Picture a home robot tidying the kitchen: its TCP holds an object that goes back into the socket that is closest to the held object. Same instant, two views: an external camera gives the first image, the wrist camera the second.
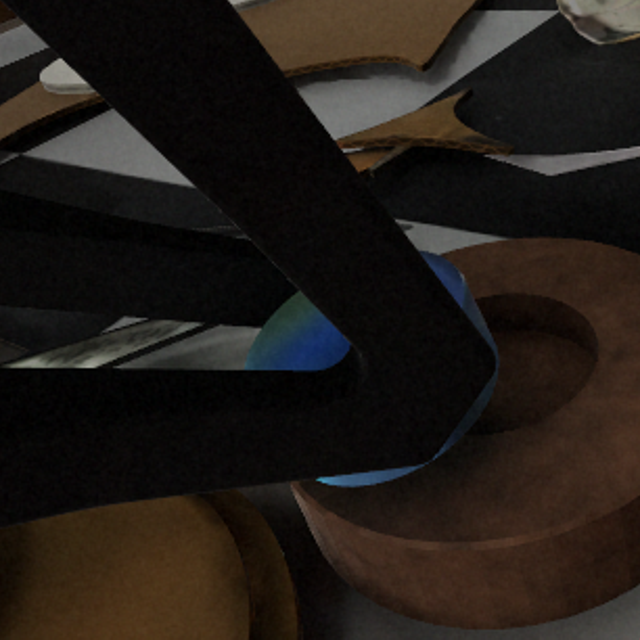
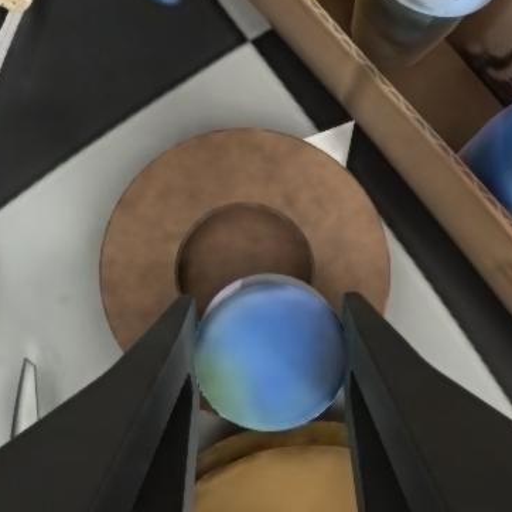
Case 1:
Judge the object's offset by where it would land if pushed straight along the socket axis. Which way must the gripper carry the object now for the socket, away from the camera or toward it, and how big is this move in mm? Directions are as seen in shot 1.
Away from the camera, 7 mm.

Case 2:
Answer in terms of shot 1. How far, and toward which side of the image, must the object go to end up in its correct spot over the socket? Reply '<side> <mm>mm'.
right 14mm

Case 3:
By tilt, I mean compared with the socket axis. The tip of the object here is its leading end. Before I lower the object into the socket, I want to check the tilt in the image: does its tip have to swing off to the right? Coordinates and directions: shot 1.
No

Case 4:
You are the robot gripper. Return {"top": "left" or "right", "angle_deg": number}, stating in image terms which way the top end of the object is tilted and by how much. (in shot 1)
{"top": "left", "angle_deg": 9}
